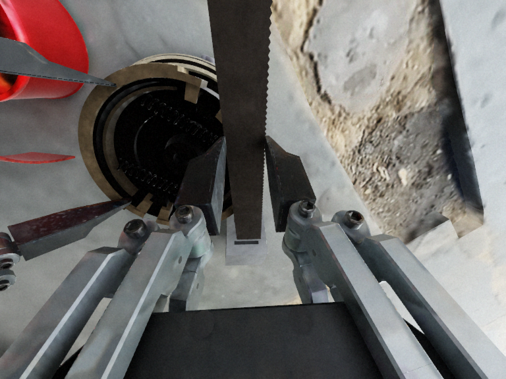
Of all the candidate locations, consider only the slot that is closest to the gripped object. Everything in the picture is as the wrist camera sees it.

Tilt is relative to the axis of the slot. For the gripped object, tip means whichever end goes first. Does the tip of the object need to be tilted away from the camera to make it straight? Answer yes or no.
yes
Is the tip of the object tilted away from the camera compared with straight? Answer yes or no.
no
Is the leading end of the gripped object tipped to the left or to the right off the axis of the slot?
right
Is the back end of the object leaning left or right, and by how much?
Left, 10°
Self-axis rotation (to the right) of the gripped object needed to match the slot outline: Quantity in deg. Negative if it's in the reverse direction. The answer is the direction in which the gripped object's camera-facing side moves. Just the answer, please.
2
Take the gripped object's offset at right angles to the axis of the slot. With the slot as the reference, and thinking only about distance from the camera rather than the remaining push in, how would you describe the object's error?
Closer to the camera than the target
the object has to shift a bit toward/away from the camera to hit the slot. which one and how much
away, 2.4 mm
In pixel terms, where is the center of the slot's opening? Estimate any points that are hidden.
x=246, y=242
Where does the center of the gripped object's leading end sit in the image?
x=248, y=238
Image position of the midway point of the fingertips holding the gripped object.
x=245, y=139
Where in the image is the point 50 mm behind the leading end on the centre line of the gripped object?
x=247, y=207
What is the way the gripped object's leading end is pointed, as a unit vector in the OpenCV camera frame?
[0.00, 0.73, 0.69]
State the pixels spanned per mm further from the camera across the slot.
0.9
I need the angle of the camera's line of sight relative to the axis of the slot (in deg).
21 degrees
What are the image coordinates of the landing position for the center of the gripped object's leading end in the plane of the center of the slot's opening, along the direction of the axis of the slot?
x=246, y=244
